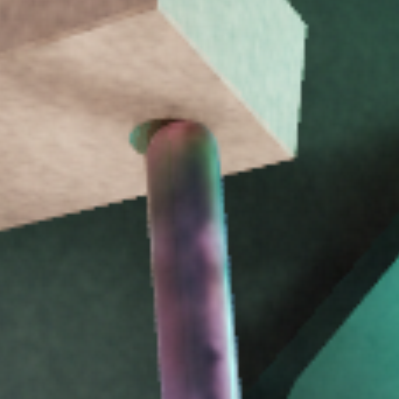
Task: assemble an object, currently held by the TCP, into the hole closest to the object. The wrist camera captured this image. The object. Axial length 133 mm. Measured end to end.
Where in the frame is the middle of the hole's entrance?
[169, 139]
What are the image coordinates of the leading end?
[180, 136]
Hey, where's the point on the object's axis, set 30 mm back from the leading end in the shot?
[197, 355]
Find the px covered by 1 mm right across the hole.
7.8
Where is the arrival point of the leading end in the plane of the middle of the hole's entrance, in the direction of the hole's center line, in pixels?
[182, 119]
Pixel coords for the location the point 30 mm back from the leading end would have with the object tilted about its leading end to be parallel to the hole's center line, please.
[158, 362]
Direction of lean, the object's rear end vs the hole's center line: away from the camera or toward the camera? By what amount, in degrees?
toward, 4°
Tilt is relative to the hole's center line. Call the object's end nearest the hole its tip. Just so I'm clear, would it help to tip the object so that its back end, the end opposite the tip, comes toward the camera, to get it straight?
No
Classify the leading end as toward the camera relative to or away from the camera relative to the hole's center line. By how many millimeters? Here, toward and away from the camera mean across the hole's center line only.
toward, 5 mm
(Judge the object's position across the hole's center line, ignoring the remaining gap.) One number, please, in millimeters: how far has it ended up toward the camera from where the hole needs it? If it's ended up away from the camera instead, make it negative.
+5 mm
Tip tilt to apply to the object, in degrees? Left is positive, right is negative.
-9°
